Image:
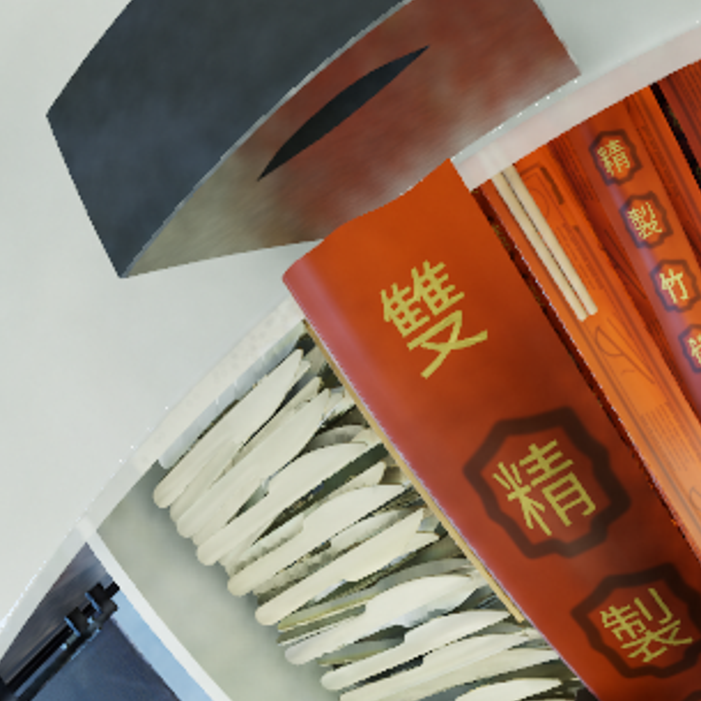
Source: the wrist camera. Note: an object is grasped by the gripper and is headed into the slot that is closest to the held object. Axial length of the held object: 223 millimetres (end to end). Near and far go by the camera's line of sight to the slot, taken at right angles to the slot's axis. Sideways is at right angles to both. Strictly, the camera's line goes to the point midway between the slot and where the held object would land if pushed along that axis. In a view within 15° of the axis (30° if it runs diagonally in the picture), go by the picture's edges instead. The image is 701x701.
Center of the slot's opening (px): [336, 111]
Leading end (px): [356, 214]
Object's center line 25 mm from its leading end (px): [460, 379]
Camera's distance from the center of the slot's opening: 9.1 cm
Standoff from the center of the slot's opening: 15.0 mm
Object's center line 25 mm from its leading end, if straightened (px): [461, 380]
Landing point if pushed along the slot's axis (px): [301, 123]
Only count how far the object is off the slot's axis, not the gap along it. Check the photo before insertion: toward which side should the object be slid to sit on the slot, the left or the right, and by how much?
The right, 4.6 mm
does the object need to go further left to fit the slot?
no
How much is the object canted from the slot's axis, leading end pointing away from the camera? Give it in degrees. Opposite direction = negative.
-4
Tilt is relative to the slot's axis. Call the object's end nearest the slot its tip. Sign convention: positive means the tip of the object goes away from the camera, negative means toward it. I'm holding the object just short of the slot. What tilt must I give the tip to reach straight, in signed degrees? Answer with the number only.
4
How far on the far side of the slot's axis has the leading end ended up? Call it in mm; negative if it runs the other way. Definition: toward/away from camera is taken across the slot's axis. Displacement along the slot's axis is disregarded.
-3.3
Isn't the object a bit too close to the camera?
Yes
